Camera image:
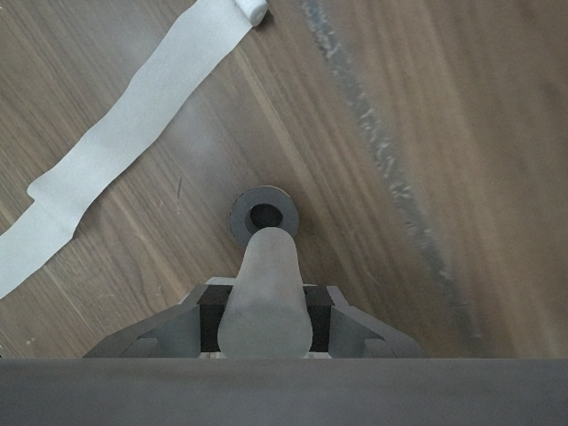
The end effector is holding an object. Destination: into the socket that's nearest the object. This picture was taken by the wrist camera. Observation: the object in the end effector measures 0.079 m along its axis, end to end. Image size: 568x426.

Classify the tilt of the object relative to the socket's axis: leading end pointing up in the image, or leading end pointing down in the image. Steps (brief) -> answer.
Leading end at (271, 246)
50 mm back along its center line: (269, 288)
If it were straight, that would be at (267, 279)
The difference has a component of 8.6 px down in the image
At about 2.08 px/mm, that's 8.6 / 2.08 = 4.1 mm
Its tail end leans asin(4.1 / 50) = 5° that way, so its leading end points up in the image
Final answer: up
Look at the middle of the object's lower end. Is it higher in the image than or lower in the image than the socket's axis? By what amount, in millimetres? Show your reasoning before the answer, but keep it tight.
Leading end at (271, 246), socket at (264, 221)
Gap along the axis ≈ 33.7 mm
Pushed straight in, it lands at (273, 234)
Its miss has a component of 13.1 px down in the image
Scale that way ≈ 1.17 px/mm
Offset = 13.1 / 1.17 = 11.2 mm
Final answer: lower, 11.2 mm
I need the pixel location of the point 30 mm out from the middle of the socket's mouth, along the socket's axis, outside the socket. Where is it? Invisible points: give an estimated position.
(261, 229)
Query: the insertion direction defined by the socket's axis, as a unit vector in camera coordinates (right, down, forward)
[-0.02, -0.14, 0.99]
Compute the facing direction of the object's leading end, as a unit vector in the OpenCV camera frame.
[-0.03, -0.23, 0.97]
